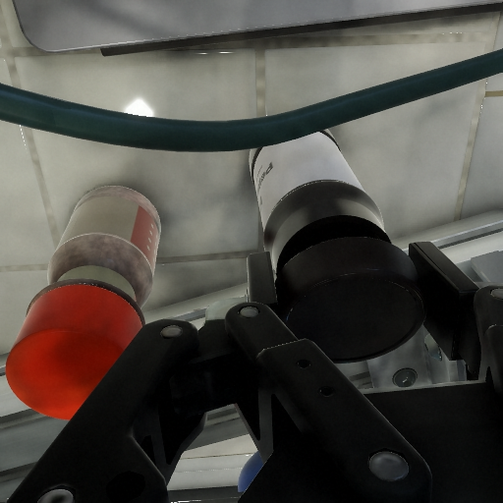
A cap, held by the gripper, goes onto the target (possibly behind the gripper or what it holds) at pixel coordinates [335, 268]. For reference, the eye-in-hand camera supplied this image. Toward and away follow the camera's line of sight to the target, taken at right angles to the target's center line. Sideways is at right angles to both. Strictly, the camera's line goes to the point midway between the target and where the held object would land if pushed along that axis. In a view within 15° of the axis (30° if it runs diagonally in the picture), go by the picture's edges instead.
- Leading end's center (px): [343, 288]
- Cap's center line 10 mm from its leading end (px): [349, 312]
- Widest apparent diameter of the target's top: 120 px
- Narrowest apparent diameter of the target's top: 97 px
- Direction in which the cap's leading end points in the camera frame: [-0.04, -0.70, 0.71]
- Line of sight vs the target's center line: 36°
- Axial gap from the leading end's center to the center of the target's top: 11 mm
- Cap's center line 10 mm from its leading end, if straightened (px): [351, 307]

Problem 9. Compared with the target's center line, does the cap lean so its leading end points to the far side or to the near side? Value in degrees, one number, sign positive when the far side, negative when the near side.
-12

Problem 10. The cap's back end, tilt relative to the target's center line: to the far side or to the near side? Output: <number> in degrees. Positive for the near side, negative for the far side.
-12

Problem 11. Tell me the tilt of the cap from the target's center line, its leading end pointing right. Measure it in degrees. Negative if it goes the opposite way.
7
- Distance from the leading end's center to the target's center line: 0 mm
